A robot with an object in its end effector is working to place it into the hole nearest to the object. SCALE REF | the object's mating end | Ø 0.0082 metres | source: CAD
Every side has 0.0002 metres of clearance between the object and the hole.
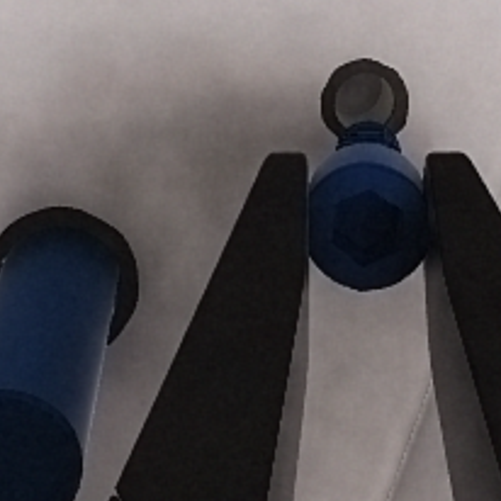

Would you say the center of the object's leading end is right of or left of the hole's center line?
left

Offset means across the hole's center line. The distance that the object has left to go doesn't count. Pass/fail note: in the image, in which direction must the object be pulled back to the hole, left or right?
Right

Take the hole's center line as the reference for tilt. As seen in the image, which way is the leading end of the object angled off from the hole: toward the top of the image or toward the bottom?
bottom

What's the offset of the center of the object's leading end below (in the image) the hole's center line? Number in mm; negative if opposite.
3

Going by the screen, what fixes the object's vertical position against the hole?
Bring it higher
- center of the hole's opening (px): (365, 103)
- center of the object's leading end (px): (368, 151)
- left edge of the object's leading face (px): (335, 151)
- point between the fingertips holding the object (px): (354, 177)
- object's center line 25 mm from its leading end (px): (366, 217)
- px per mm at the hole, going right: 6.9
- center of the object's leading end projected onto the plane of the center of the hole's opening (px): (351, 123)
